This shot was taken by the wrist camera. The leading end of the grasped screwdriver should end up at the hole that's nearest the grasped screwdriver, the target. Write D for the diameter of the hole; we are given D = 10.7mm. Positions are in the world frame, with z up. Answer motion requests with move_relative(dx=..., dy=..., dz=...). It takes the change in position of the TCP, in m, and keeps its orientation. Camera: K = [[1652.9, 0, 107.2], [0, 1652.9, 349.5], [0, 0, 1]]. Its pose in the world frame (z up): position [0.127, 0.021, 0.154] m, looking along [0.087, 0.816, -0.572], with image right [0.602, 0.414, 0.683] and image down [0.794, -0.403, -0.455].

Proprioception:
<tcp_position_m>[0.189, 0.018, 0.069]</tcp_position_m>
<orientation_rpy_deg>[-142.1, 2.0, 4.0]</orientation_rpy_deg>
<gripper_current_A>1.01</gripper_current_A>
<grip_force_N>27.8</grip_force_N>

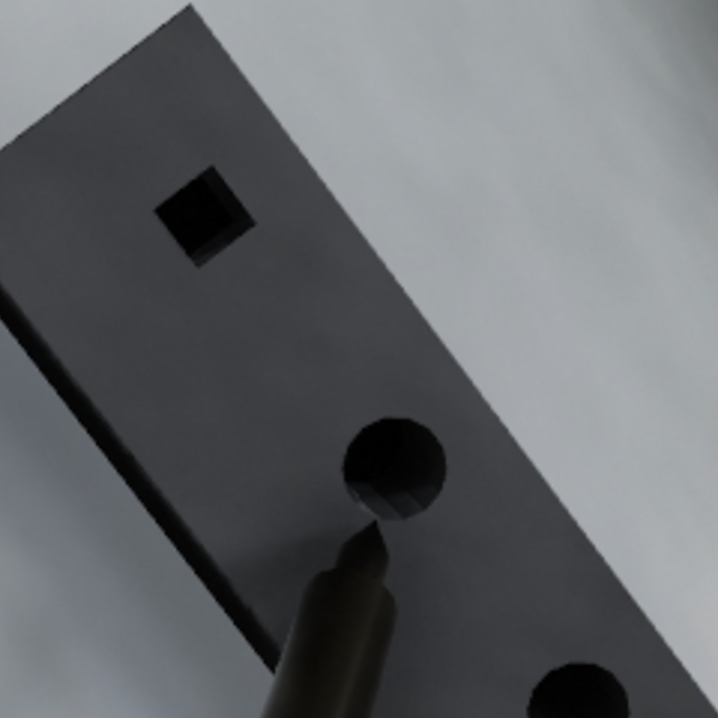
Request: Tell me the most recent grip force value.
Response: 27.8 N
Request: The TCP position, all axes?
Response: [0.189, 0.018, 0.069]
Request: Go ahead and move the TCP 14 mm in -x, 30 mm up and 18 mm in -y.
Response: move_relative(dx=-0.014, dy=-0.018, dz=0.030)
